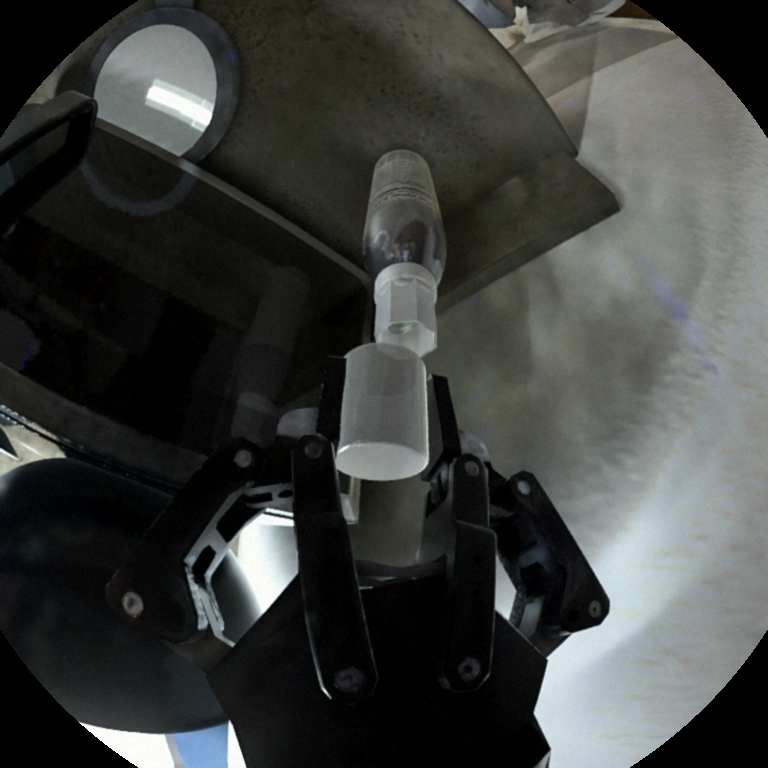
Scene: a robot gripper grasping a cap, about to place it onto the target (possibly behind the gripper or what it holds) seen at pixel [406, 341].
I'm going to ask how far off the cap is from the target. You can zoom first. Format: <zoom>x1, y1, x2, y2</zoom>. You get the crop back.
<zoom>240, 300, 510, 570</zoom>
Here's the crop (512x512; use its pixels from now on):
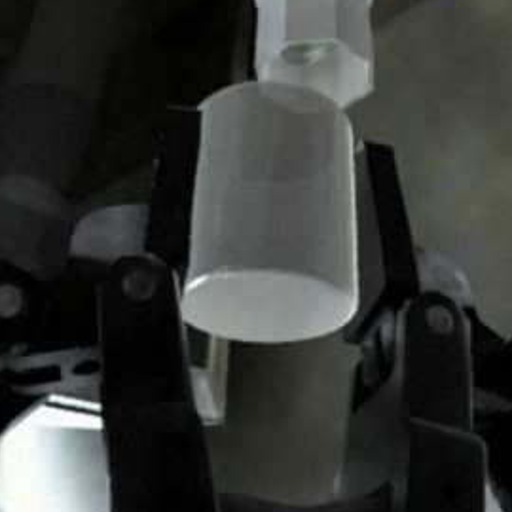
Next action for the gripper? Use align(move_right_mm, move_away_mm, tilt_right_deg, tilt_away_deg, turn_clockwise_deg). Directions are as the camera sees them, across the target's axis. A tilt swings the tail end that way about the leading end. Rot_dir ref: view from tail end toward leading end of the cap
align(10.3, 3.1, -1, 7, 0)
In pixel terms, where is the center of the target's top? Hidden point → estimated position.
[315, 78]
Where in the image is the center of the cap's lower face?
[269, 138]
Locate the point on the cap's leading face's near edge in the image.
[267, 80]
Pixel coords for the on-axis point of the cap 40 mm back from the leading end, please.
[265, 308]
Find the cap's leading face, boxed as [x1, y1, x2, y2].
[188, 80, 351, 185]
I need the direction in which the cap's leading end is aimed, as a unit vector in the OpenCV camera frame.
[0.02, -0.79, 0.61]
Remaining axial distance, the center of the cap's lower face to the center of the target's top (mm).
20 mm
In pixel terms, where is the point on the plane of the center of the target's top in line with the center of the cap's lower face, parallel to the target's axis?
[272, 69]
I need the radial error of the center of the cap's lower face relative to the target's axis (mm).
11 mm
